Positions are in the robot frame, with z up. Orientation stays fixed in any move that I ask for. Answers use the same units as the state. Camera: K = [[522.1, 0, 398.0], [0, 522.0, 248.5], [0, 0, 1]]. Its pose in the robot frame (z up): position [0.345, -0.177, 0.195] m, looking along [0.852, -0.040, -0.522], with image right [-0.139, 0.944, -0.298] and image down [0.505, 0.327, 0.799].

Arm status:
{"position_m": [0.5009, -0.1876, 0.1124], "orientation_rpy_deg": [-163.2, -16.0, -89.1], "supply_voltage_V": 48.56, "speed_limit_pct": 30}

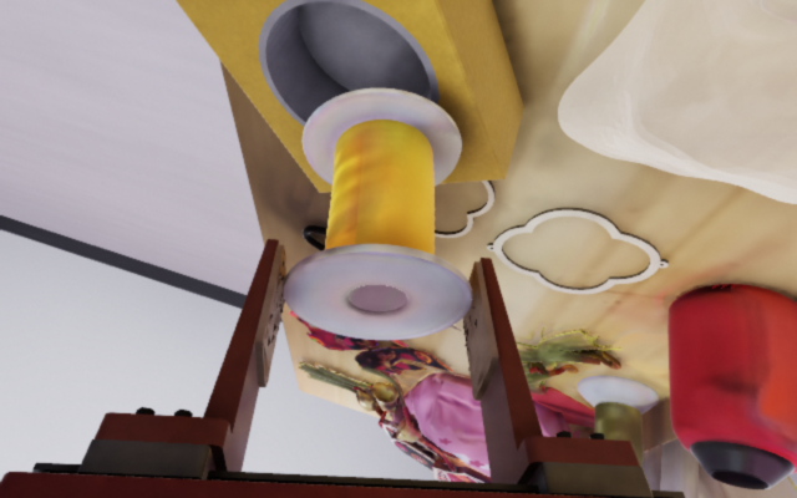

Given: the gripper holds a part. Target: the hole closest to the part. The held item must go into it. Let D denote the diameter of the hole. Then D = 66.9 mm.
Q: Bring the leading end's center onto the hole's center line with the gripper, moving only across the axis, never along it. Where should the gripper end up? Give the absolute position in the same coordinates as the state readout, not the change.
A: [0.4899, -0.2081, 0.1124]

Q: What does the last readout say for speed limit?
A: 30%
